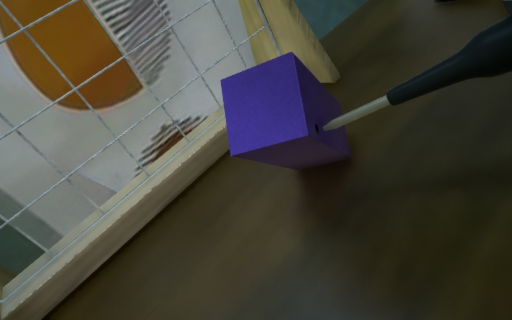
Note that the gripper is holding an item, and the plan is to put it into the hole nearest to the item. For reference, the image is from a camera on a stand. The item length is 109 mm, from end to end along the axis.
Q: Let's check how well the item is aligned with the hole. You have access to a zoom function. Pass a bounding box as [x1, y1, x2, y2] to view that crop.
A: [280, 70, 380, 170]
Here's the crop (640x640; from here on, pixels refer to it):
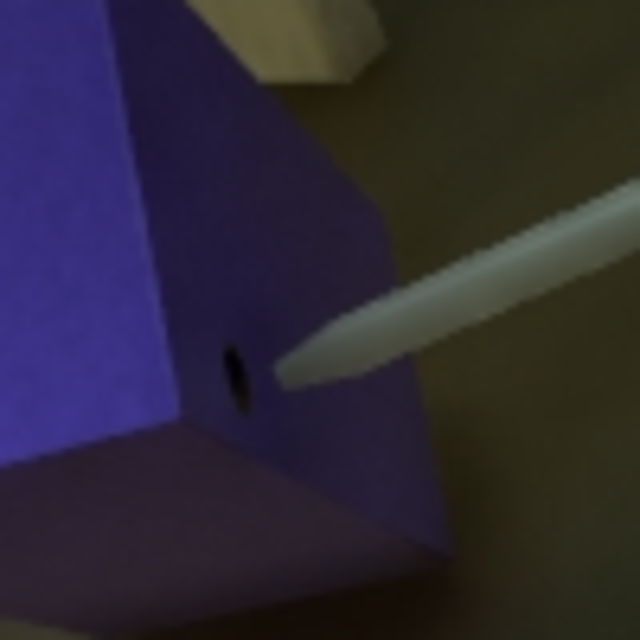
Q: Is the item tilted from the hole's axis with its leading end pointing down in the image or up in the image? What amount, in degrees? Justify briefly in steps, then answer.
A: Leading end at (281, 376)
20 mm back along its center line: (511, 272)
If it were straight, that would be at (528, 310)
The difference has a component of 40.7 px up in the image
At about 12.87 px/mm, that's 40.7 / 12.87 = 3.2 mm
Its back end leans asin(3.2 / 20) = 9° that way, so its leading end points down in the image
Answer: 9 degrees down
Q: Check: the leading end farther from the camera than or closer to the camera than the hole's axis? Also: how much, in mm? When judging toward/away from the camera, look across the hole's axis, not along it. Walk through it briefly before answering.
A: Leading end at (281, 376), hole at (238, 379)
Gap along the axis ≈ 1.7 mm
Pushed straight in, it lands at (261, 382)
Its miss has a component of 21.6 px farther from the camera
Scale that way ≈ 3.04 px/mm
Offset = 21.6 / 3.04 = 7.1 mm
Answer: 7.1 mm farther
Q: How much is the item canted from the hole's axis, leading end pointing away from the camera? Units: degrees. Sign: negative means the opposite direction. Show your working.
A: If it were straight, the item would be seen about 77° from end-on
It's seen about 72° from end-on
Its back end leans 77 - 72 = 5° closer to the camera, so its leading end points farther from the camera
Answer: 5
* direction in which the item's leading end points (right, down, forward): [-0.78, 0.35, 0.51]
